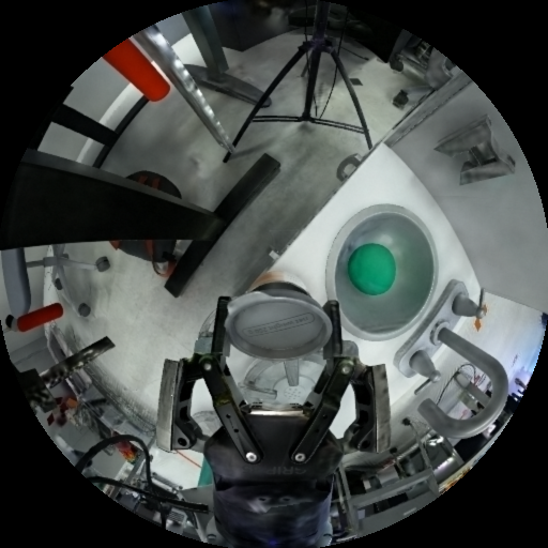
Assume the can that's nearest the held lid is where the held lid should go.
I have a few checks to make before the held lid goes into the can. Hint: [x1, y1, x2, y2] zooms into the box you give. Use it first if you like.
[180, 210, 370, 400]
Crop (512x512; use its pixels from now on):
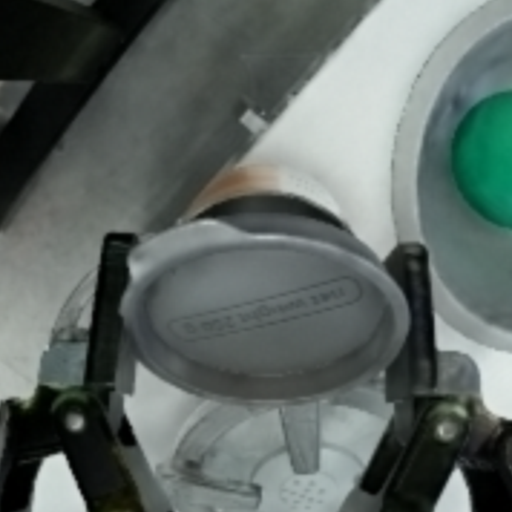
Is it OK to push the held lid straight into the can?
Not yet. Tilt the held lid's back end 28 degrees to the near side, pivoting on its leading end. Move the held lid 0.5 mm left and 8.4 mm to the far side. Then slide it straight in.
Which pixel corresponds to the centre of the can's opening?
(262, 298)
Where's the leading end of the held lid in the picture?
(264, 308)
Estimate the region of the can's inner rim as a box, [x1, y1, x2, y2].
[158, 193, 368, 387]
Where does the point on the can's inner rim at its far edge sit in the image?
(260, 388)
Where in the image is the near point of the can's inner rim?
(265, 192)
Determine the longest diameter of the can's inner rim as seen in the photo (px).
210
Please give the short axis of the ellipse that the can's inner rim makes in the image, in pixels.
193
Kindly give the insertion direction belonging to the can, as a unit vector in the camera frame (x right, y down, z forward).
[0.03, -0.15, 0.99]
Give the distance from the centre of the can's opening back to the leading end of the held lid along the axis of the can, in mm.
26.4
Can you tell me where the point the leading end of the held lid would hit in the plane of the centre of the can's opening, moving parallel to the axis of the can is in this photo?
(265, 271)
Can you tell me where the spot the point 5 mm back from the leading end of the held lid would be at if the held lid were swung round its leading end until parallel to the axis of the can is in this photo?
(264, 317)
